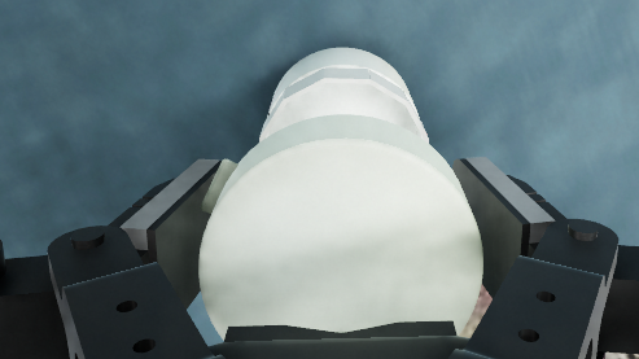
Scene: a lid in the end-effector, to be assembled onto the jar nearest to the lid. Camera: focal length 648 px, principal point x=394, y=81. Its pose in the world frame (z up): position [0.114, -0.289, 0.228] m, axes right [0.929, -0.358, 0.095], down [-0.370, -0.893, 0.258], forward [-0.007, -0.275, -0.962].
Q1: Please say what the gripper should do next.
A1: Shift the lid 1.3 mm to the right and 6.7 mm away from the viewer. Then push it straight on.

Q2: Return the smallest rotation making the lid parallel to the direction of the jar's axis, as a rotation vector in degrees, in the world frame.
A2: [1, 1, 0]

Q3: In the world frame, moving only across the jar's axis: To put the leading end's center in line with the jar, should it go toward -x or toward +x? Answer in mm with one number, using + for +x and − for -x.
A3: -1.1

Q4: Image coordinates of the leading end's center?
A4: x=343, y=234

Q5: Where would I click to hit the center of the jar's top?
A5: x=344, y=160

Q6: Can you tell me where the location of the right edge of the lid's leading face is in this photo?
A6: x=469, y=226

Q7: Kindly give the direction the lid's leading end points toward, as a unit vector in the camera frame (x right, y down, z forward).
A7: [-0.07, -0.25, 0.96]

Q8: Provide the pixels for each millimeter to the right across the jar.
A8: 3.3

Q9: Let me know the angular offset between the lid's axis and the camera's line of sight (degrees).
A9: 27.9°

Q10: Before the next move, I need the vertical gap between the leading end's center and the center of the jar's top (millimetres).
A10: 58.3 mm

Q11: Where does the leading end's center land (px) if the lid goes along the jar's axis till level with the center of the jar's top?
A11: x=339, y=139

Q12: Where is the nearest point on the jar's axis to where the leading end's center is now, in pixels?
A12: x=350, y=261
